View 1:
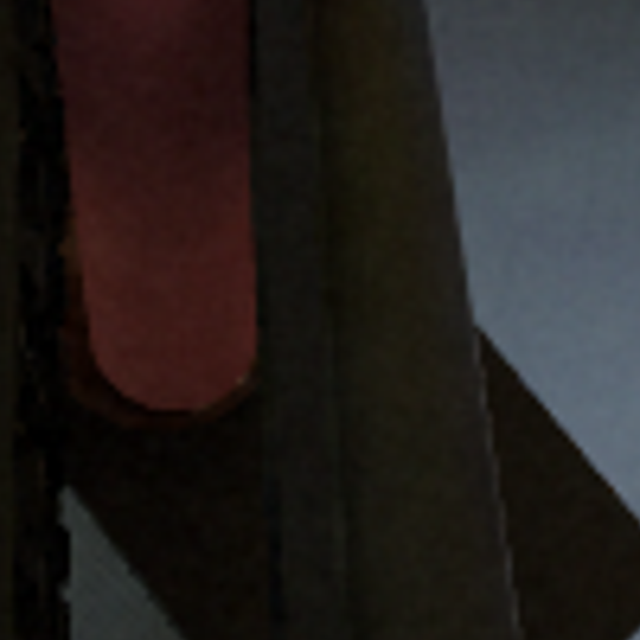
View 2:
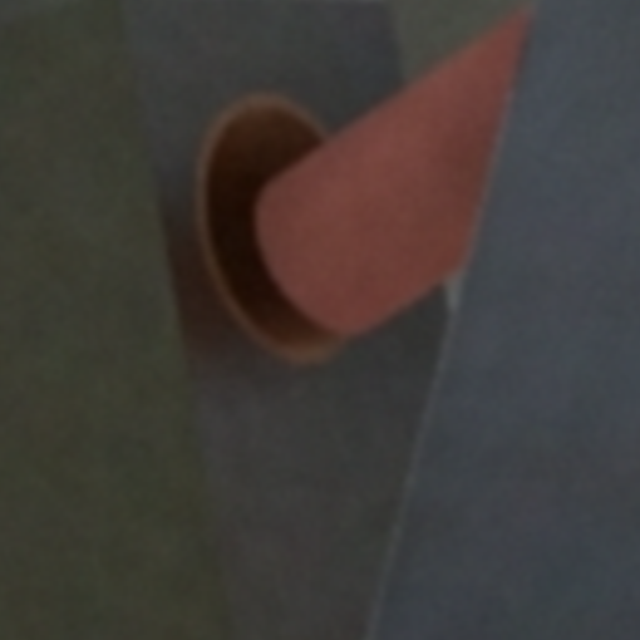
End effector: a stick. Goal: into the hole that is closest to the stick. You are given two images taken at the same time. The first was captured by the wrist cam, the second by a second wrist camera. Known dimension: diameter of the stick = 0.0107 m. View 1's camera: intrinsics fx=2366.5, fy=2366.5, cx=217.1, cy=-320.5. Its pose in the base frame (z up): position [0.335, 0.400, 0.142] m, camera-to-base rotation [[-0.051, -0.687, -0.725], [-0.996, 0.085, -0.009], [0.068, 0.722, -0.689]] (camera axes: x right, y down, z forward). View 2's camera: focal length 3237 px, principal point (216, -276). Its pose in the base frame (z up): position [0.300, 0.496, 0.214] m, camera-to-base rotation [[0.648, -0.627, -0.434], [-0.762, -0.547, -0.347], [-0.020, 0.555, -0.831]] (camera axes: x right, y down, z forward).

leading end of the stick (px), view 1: (174, 329)
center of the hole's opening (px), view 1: (159, 296)
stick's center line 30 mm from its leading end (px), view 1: (158, 115)
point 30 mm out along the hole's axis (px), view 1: (247, 183)
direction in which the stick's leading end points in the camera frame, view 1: [0.01, 0.60, 0.80]
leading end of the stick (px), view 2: (317, 256)
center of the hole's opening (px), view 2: (286, 226)
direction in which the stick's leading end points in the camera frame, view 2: [-0.66, 0.54, 0.52]
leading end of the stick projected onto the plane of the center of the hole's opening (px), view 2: (280, 265)
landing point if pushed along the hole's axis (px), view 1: (167, 338)

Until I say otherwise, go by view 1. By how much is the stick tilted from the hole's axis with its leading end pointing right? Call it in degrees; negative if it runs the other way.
11.0

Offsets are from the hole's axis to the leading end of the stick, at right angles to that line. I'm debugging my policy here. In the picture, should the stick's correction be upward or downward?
Upward

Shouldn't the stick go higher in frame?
Yes

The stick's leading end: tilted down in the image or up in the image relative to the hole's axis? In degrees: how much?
down, 10.8°
